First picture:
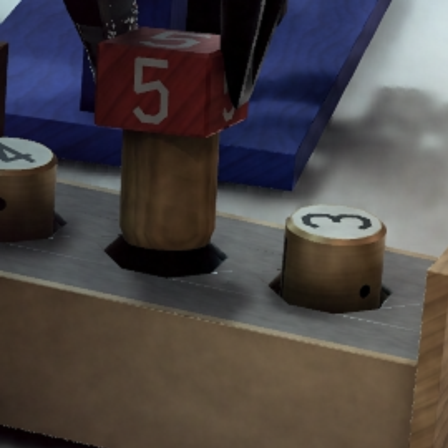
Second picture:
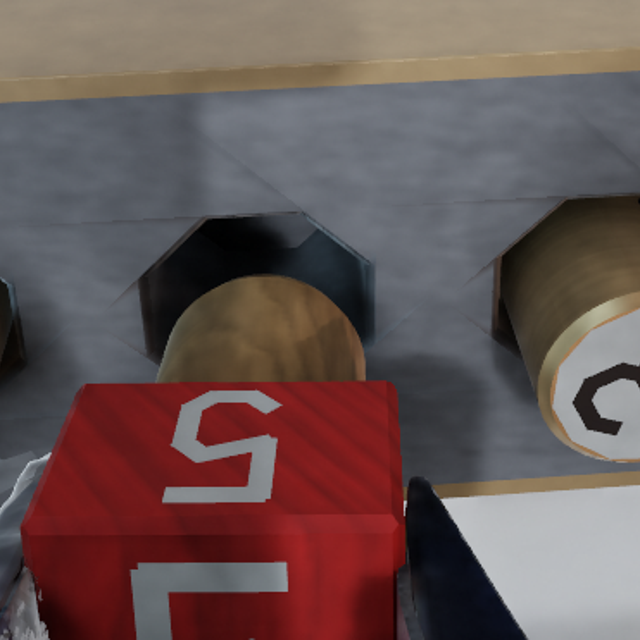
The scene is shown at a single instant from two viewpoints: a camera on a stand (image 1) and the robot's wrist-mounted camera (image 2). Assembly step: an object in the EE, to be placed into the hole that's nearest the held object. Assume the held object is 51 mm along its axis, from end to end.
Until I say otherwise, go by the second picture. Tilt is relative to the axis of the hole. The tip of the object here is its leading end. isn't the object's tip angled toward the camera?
no
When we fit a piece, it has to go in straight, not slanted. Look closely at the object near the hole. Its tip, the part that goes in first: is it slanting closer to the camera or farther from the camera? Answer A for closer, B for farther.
B
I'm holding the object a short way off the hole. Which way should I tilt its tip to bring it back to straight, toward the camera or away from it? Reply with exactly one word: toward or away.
toward
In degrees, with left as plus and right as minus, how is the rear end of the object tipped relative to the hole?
+5°
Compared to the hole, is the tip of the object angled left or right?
Right.
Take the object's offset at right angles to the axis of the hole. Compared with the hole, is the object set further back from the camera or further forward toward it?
Further back
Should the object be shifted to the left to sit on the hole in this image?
Yes
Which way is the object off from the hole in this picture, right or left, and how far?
Right, 1 mm
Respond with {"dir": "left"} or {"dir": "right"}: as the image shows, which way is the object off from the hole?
{"dir": "right"}
